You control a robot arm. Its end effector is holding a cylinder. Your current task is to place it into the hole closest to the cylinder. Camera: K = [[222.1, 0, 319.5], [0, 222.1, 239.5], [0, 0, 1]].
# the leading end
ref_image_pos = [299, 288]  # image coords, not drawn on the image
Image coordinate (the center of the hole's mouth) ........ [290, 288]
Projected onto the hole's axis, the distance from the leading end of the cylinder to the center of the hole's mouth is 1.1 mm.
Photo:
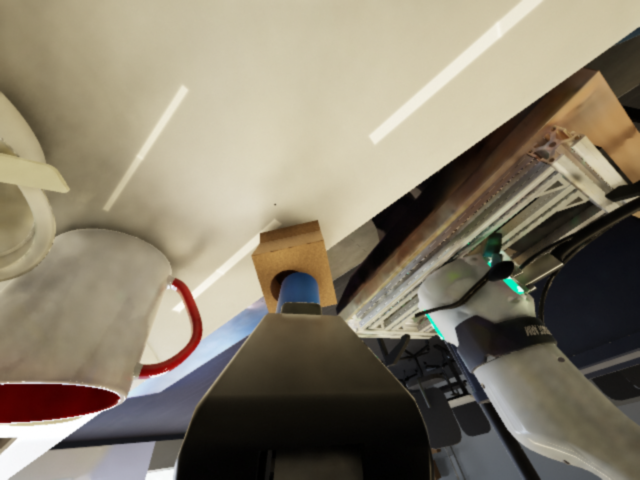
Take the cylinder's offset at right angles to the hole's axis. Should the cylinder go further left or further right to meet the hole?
left
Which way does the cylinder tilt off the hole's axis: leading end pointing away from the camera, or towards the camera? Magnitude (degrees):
4° towards
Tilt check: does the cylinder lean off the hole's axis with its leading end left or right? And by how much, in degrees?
1° right
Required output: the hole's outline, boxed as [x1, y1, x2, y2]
[270, 269, 309, 305]
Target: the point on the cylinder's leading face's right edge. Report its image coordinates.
[318, 290]
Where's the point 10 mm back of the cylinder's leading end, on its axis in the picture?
[299, 295]
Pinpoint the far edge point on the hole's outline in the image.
[288, 305]
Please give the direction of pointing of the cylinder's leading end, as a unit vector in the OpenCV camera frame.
[-0.05, -0.32, 0.95]
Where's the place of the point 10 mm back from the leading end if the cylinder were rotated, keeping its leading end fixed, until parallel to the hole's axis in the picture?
[299, 295]
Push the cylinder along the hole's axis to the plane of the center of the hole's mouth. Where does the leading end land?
[299, 288]
